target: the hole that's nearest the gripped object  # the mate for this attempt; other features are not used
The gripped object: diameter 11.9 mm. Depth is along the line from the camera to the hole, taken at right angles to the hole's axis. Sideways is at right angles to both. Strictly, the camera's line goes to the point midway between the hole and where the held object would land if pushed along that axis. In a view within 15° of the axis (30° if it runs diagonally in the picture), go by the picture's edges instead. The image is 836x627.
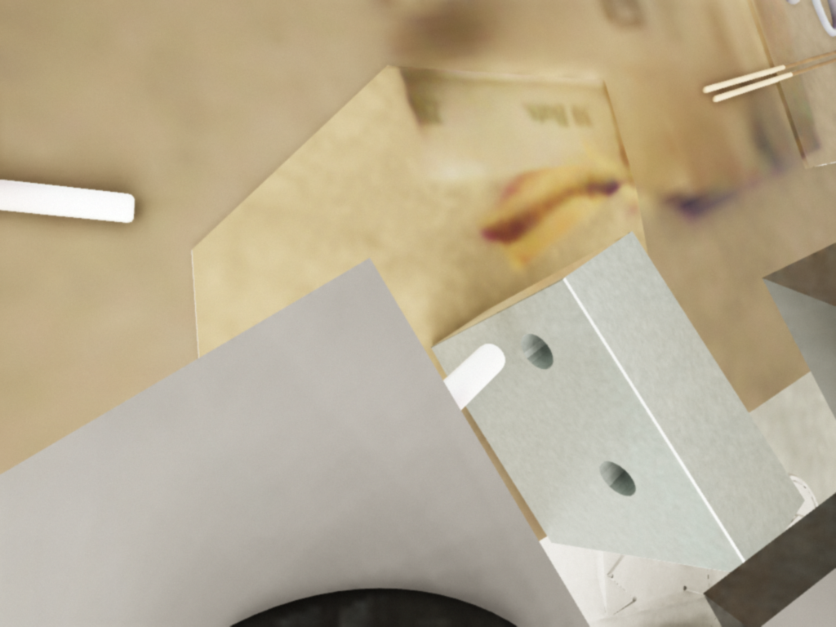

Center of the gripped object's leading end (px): (493, 355)
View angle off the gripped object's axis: 43°
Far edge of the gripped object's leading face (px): (485, 362)
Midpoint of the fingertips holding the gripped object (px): (335, 505)
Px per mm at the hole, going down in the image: 2.5
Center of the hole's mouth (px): (536, 351)
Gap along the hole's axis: 16.8 mm
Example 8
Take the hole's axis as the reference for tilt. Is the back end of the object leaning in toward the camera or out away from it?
toward
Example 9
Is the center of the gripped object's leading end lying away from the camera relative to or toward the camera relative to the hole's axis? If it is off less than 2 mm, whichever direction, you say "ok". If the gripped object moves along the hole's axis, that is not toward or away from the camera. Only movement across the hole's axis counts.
ok
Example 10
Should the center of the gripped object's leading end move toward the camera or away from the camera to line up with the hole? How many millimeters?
Toward, 1.0 mm
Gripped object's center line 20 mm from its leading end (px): (466, 381)
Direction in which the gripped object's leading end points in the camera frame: [0.59, -0.42, 0.69]
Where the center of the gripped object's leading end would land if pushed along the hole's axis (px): (521, 334)
